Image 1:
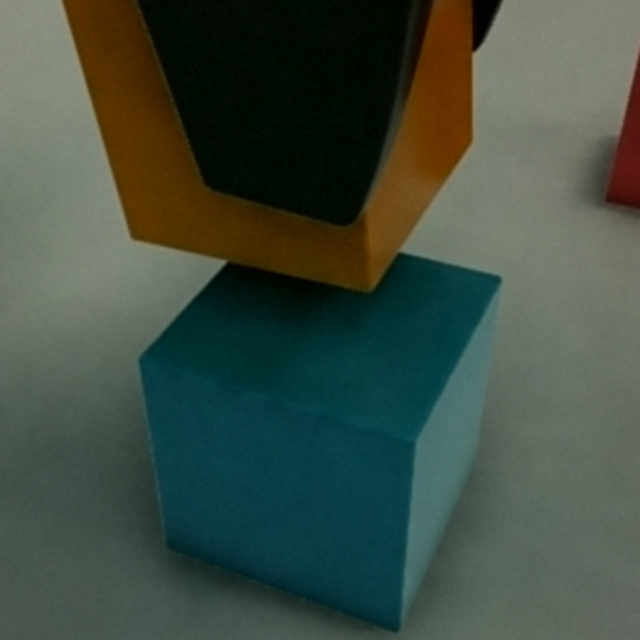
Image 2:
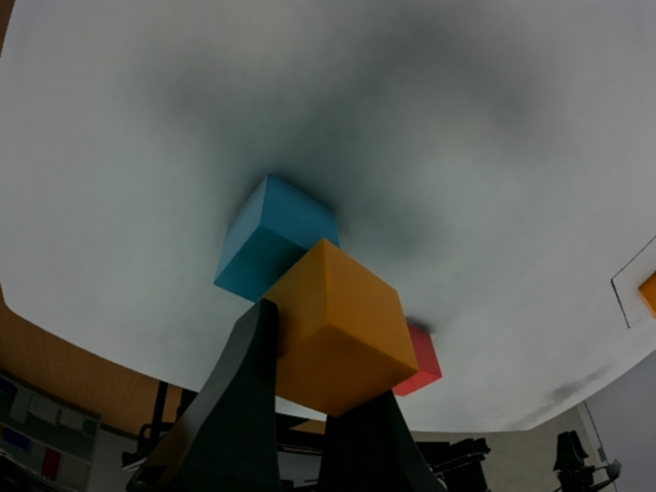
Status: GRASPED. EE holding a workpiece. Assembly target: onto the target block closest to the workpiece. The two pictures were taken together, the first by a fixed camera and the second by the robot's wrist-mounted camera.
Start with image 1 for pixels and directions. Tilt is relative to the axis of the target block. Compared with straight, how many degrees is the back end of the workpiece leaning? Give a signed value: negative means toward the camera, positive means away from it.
-4.1°
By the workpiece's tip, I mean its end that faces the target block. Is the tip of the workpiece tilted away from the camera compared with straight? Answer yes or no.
yes
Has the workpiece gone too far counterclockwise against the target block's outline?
No
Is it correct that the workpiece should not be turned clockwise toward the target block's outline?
Yes
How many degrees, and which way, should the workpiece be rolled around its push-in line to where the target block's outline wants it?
2.8° counterclockwise.
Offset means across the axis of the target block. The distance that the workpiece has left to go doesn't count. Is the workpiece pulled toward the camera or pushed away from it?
pushed
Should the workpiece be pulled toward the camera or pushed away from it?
pulled
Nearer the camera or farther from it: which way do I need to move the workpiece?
Nearer the camera.
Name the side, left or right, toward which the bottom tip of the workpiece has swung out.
right
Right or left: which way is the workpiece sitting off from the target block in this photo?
left
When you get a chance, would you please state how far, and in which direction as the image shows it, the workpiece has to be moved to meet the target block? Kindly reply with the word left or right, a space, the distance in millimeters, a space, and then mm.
right 4 mm
